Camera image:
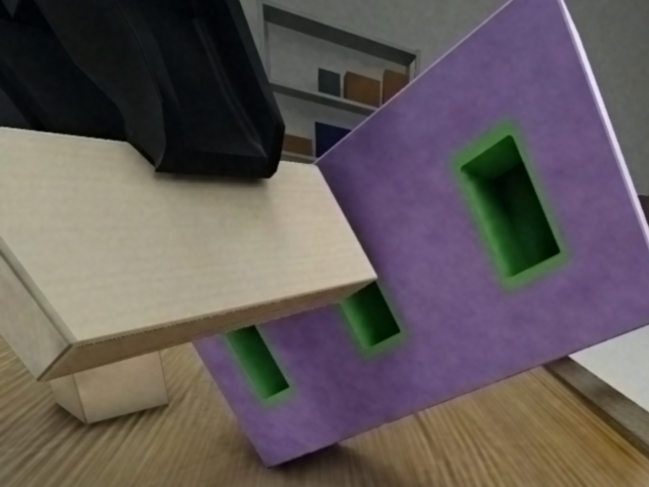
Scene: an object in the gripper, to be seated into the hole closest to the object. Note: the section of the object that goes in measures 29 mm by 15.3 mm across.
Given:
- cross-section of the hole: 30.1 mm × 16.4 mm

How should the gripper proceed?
Swing the object's rear end 4 degrees toward the top of the picture, pivoting on its leading end. Move the object 17 mm toward the bottom of the picture and 10 mm further from the camera. Then guide it straight in.
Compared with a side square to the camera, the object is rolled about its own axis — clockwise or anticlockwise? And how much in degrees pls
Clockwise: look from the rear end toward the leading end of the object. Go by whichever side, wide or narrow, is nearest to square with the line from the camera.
23 degrees anticlockwise
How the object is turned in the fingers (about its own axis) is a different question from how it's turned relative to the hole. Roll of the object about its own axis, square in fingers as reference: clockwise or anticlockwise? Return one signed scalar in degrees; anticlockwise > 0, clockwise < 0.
-2
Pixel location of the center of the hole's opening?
(359, 296)
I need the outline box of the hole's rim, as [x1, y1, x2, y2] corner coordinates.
[318, 238, 400, 350]
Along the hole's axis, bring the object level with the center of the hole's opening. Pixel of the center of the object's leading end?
(374, 237)
